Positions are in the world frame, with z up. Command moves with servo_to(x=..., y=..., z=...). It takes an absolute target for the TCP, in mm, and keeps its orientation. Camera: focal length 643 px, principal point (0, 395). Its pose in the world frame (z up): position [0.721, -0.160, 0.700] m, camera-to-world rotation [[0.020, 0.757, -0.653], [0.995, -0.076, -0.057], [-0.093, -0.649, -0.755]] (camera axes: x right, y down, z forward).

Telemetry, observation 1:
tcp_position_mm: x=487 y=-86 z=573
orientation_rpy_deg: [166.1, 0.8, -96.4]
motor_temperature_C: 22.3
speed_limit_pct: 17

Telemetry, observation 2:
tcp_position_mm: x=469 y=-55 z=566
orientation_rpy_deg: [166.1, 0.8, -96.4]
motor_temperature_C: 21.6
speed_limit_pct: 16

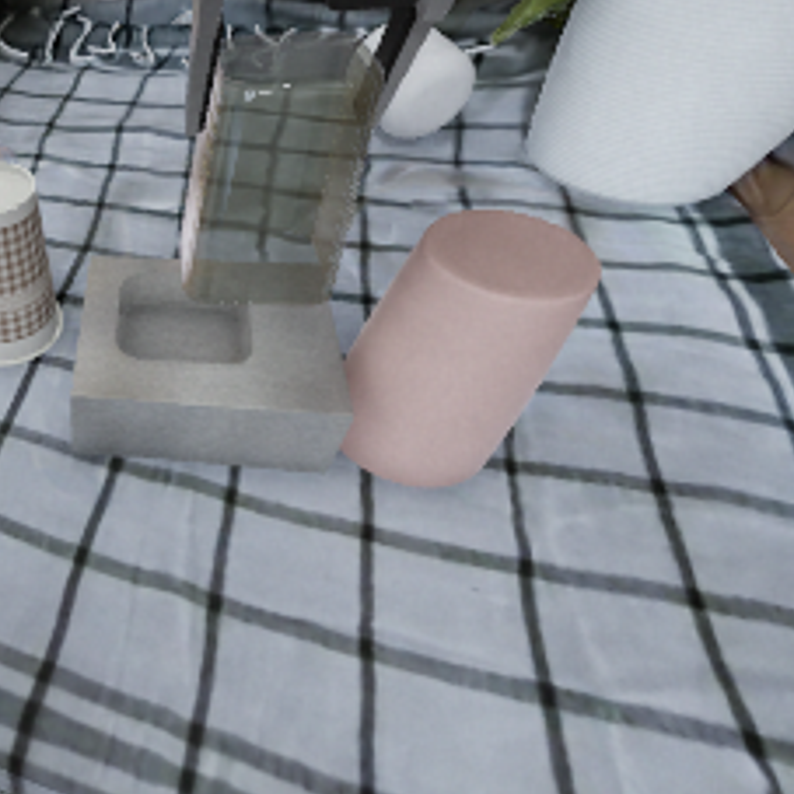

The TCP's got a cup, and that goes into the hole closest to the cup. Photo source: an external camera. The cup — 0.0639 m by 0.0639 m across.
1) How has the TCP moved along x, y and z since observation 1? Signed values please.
x=-18 y=31 z=-7
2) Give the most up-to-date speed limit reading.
16%
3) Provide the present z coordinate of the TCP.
566
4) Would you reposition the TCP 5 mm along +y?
servo_to(x=469, y=-50, z=566)
